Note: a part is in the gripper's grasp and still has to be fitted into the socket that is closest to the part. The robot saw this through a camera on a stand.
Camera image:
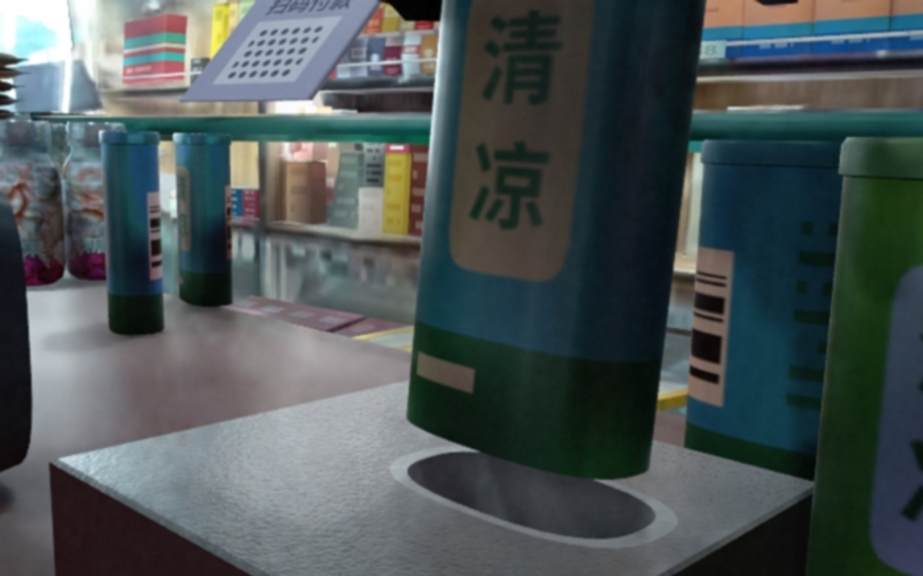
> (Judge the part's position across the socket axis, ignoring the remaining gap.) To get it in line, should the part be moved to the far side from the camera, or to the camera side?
To the far side from the camera, 1.6 mm.
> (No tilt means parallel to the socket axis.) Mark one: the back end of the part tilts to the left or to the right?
right
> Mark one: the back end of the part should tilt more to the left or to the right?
left
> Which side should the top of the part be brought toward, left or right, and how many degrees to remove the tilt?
Left, 4°
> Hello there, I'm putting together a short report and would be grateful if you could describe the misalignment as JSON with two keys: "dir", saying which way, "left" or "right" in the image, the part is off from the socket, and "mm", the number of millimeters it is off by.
{"dir": "left", "mm": 0.8}
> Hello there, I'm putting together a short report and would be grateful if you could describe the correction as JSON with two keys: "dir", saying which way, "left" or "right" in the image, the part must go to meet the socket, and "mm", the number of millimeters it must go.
{"dir": "right", "mm": 0.8}
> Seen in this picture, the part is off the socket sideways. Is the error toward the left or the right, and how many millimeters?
Toward the left, 0.8 mm
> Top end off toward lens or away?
away
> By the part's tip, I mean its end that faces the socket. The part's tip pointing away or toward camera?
toward
